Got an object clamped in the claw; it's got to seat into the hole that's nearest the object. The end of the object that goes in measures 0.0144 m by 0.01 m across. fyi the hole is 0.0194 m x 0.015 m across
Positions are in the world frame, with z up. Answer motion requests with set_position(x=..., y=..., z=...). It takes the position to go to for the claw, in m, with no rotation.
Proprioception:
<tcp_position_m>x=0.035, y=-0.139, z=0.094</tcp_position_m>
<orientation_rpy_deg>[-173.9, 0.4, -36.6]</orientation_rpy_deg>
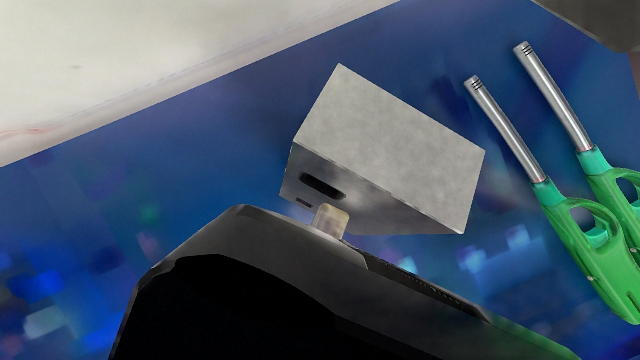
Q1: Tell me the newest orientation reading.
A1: [-173.9, 0.4, -36.6]

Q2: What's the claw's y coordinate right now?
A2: -0.139 m

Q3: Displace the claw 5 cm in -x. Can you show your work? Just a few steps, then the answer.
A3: Now at x=0.035, y=-0.139, z=0.094
Move by x=-0.050, y=0.000, z=0.000
x: 0.035 - 0.050 = -0.015
y: -0.139 + 0.000 = -0.139
z: 0.094 + 0.000 = 0.094
So: set_position(x=-0.015, y=-0.139, z=0.094)
